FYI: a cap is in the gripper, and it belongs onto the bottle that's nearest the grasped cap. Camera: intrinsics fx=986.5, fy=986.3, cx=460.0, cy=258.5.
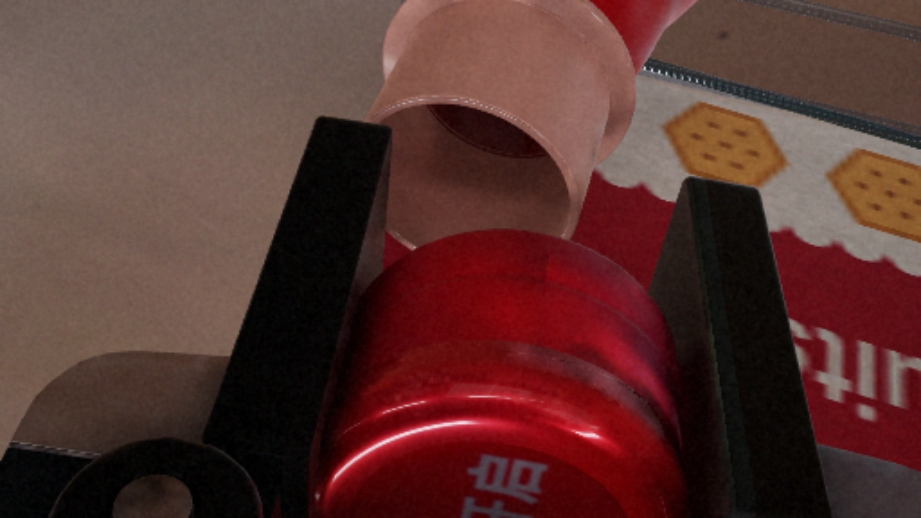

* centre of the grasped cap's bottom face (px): [509, 361]
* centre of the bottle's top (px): [462, 193]
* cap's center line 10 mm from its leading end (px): [500, 446]
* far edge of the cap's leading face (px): [471, 468]
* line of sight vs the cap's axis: 41.4 degrees
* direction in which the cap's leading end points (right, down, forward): [0.11, -0.58, 0.81]

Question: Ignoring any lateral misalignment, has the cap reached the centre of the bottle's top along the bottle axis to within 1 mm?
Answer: no
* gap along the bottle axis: 18.5 mm
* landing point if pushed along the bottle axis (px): [553, 213]
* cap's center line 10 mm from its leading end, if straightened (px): [479, 460]

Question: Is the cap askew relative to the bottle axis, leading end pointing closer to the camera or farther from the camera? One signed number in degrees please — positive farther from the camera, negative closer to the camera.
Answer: +14.0

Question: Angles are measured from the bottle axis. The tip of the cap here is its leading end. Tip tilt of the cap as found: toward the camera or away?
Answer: As found, the tip is tilted 14.0° away from the camera.

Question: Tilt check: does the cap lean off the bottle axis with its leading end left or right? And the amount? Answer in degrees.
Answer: 6.0 degrees left

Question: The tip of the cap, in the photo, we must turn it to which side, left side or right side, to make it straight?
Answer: right
